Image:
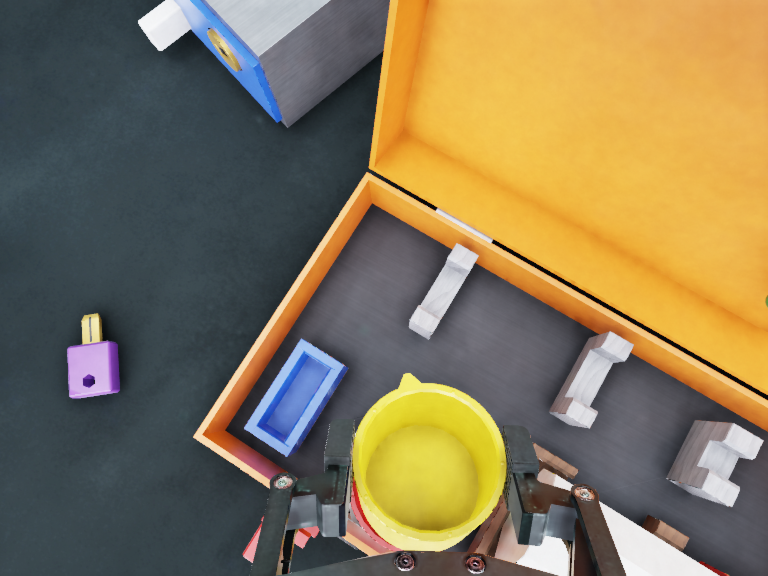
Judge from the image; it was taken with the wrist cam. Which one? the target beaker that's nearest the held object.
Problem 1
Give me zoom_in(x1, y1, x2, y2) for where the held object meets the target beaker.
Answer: zoom_in(300, 316, 560, 576)
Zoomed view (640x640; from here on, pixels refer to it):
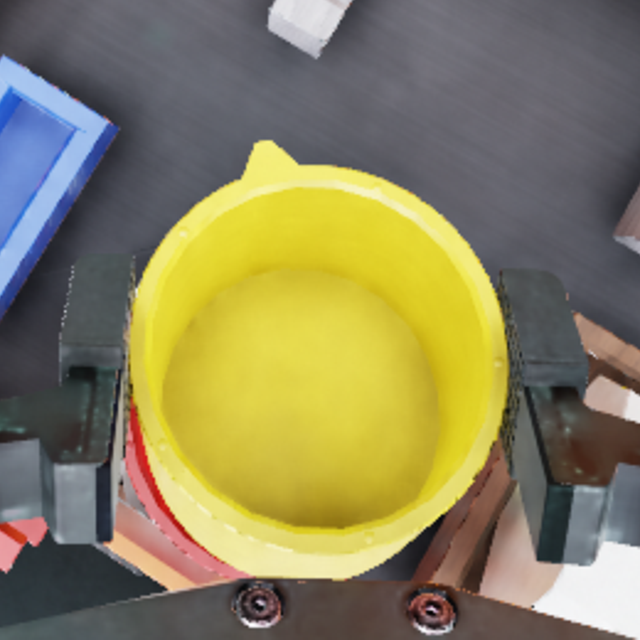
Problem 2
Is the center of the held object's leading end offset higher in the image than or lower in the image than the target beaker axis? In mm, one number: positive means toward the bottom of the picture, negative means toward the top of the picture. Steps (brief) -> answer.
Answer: Leading end at [298, 411], target beaker at [284, 410]
Gap along the axis ≈ 18.5 mm
Pushed straight in, it lands at [294, 394]
Its miss has a component of 16.4 px toward the top of the picture
Scale that way ≈ 6.29 px/mm
Offset = 16.4 / 6.29 = 2.6 mm
Answer: -2.6
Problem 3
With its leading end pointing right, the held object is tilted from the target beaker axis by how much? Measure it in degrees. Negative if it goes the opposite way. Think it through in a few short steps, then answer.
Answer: Leading end at [298, 411]
30 mm back along its center line: [311, 368]
If it were straight, that would be at [308, 446]
The difference has a component of 4.9 px right
At about 7.54 px/mm, that's 4.9 / 7.54 = 0.6 mm
Its back end leans asin(0.6 / 30) = 1° that way, so its leading end points left
Answer: -1
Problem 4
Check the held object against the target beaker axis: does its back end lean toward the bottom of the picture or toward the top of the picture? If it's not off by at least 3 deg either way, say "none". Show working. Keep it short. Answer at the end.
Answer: Leading end at [298, 411]
30 mm back along its center line: [311, 368]
If it were straight, that would be at [308, 446]
The difference has a component of 76.1 px toward the top of the picture
At about 7.9 px/mm, that's 76.1 / 7.9 = 9.6 mm
Its back end leans asin(9.6 / 30) = 19° that way, so its leading end points toward the bottom of the picture
Answer: up
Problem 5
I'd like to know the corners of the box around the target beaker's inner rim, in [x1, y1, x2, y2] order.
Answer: [135, 253, 437, 572]
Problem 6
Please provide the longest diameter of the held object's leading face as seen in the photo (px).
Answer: 329
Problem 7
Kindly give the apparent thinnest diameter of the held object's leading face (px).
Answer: 310
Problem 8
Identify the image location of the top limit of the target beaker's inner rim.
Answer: [283, 252]
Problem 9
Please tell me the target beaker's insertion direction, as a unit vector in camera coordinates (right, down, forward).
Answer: [0.03, 0.20, 0.98]
